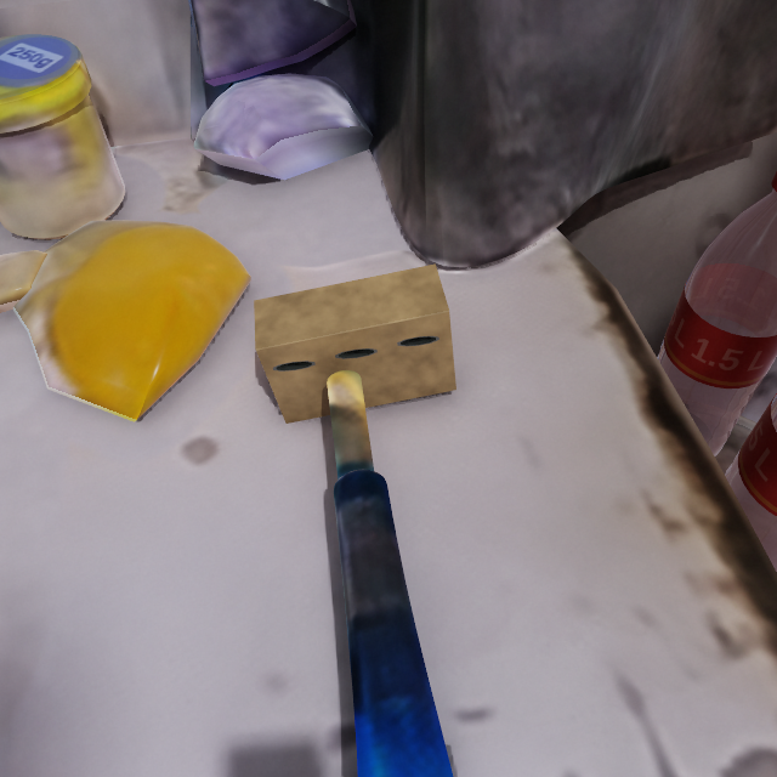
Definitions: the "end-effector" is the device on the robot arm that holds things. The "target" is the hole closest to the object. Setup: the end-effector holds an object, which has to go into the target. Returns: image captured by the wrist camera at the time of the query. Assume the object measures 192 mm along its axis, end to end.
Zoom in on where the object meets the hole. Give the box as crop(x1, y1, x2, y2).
crop(270, 320, 430, 480)
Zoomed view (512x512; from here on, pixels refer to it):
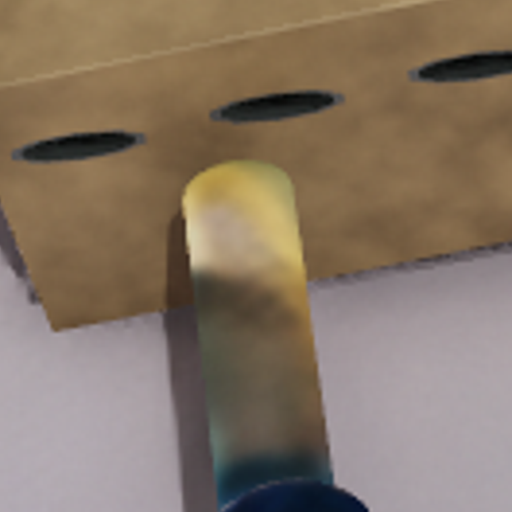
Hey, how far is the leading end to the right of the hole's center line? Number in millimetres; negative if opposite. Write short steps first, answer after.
Leading end at [233, 161], hole at [276, 106]
Gap along the axis ≈ 6.0 mm
Pushed straight in, it lands at [228, 125]
Its miss has a component of 50.5 px to the left
Scale that way ≈ 8.26 px/mm
Offset = 50.5 / 8.26 = 6.1 mm
=> -6.1
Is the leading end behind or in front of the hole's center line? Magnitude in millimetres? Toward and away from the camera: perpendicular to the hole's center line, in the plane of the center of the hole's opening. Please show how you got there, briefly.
Leading end at [233, 161], hole at [276, 106]
Gap along the axis ≈ 6.0 mm
Pushed straight in, it lands at [228, 125]
Its miss has a component of 11.5 px away from the viewer
Scale that way ≈ 5.74 px/mm
Offset = 11.5 / 5.74 = 2.0 mm
=> 2.0 mm behind
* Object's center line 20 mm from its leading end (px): [251, 293]
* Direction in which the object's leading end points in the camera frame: [-0.14, -0.76, 0.64]
